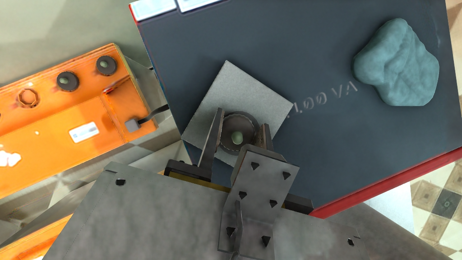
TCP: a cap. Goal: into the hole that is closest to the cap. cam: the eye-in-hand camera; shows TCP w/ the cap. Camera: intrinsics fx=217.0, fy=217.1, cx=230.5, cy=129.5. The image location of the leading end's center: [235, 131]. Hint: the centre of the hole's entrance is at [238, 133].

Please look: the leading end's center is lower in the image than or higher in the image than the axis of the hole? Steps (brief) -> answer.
Leading end at [235, 131], hole at [238, 133]
Gap along the axis ≈ 4.7 mm
Pushed straight in, it lands at [235, 130]
Its miss has a component of 3.5 px toward the top of the picture
Scale that way ≈ 0.98 px/mm
Offset = 3.5 / 0.98 = 3.6 mm
=> higher

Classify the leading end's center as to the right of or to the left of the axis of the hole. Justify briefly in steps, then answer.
Leading end at [235, 131], hole at [238, 133]
Gap along the axis ≈ 4.7 mm
Pushed straight in, it lands at [235, 130]
Its miss has a component of 3.4 px to the left
Scale that way ≈ 0.98 px/mm
Offset = 3.4 / 0.98 = 3.5 mm
=> left

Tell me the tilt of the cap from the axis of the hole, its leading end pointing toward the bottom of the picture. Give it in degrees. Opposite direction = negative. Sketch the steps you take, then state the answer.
Leading end at [235, 131]
20 mm back along its center line: [237, 138]
If it were straight, that would be at [239, 134]
The difference has a component of 4.2 px toward the bottom of the picture
At about 1.1 px/mm, that's 4.2 / 1.1 = 3.8 mm
Its rear end leans asin(3.8 / 20) = 11° that way, so its leading end points toward the top of the picture
=> -11

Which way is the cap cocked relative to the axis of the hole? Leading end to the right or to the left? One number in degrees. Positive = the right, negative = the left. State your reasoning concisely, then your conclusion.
Leading end at [235, 131]
20 mm back along its center line: [237, 138]
If it were straight, that would be at [239, 134]
The difference has a component of 2.0 px to the left
At about 1.1 px/mm, that's 2.0 / 1.1 = 1.8 mm
Its rear end leans asin(1.8 / 20) = 5° that way, so its leading end points to the right
=> 5
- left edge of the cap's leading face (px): [217, 130]
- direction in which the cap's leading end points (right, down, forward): [-0.05, -0.34, 0.94]
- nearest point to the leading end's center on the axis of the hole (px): [239, 134]
